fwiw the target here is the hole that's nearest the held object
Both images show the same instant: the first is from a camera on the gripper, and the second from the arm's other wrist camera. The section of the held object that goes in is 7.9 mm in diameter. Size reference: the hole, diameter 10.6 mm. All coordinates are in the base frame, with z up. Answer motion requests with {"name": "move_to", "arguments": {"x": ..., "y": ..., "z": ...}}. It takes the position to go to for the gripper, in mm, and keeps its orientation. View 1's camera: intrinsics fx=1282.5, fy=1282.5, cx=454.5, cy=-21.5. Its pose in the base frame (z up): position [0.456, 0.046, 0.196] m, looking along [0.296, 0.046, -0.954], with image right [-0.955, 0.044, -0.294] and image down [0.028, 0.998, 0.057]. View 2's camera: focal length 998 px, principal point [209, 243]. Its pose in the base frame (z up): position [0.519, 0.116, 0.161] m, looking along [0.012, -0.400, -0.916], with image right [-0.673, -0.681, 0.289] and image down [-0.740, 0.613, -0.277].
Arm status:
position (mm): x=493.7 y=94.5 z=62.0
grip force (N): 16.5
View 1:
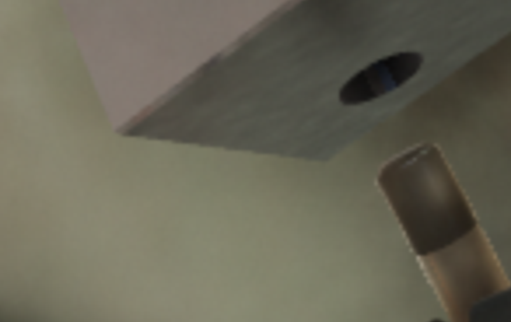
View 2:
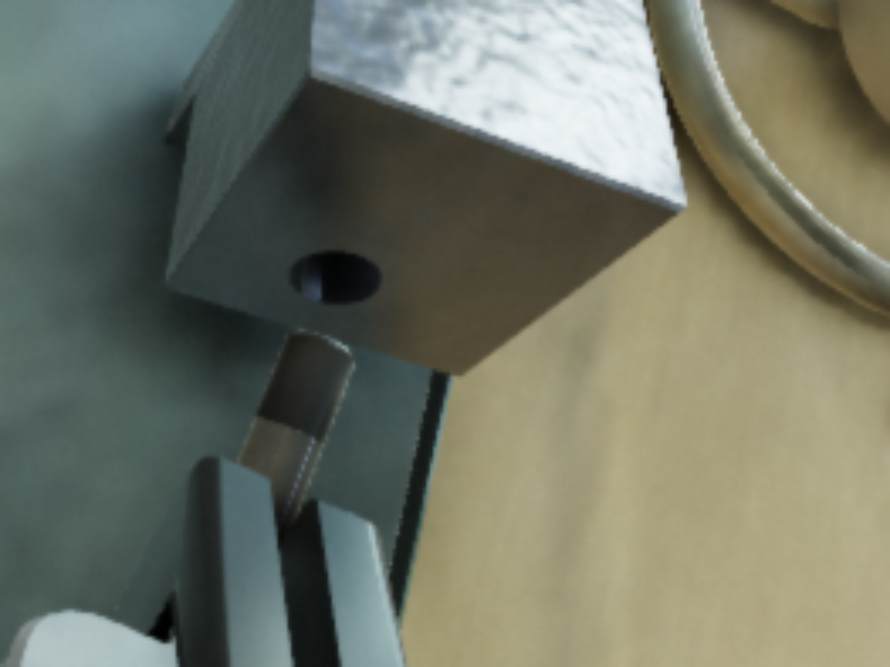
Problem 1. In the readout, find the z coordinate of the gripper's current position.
62.0 mm
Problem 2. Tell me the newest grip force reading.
16.5 N
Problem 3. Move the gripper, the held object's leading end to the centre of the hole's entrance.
{"name": "move_to", "arguments": {"x": 497.2, "y": 86.5, "z": 58.4}}
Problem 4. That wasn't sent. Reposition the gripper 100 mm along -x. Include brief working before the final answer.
Now at x=493.7 y=94.5 z=62.0
Move by x=-100.0 y=0.0 z=0.0
x: 493.7 - 100.0 = 393.7
y: 94.5 + 0.0 = 94.5
z: 62.0 + 0.0 = 62.0
=> {"name": "move_to", "arguments": {"x": 393.7, "y": 94.5, "z": 62.0}}
